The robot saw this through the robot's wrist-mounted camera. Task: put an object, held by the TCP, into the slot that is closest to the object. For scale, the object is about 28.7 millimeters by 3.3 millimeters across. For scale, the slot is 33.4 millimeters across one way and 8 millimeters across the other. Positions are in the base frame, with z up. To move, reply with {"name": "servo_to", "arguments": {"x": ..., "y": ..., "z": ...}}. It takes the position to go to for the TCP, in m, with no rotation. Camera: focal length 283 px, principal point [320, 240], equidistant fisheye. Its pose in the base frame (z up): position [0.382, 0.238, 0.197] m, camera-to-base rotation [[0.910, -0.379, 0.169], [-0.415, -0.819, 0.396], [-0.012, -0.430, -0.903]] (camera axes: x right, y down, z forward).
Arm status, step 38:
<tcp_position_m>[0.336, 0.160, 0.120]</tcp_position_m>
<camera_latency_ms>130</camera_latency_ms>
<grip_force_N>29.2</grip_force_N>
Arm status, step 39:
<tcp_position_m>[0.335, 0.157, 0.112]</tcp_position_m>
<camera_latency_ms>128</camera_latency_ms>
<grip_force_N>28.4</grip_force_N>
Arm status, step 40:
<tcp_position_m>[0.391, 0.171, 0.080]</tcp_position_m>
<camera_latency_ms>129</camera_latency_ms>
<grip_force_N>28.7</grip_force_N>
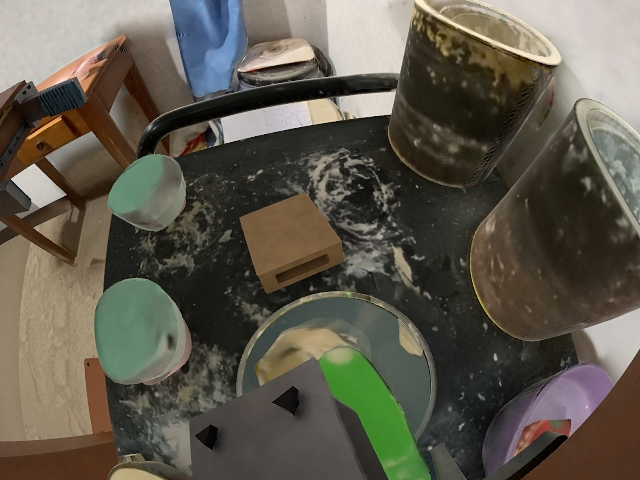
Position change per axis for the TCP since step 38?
[0.055, 0.011, -0.040]

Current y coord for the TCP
0.171 m

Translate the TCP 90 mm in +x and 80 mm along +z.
{"name": "servo_to", "arguments": {"x": 0.481, "y": 0.171, "z": 0.160}}
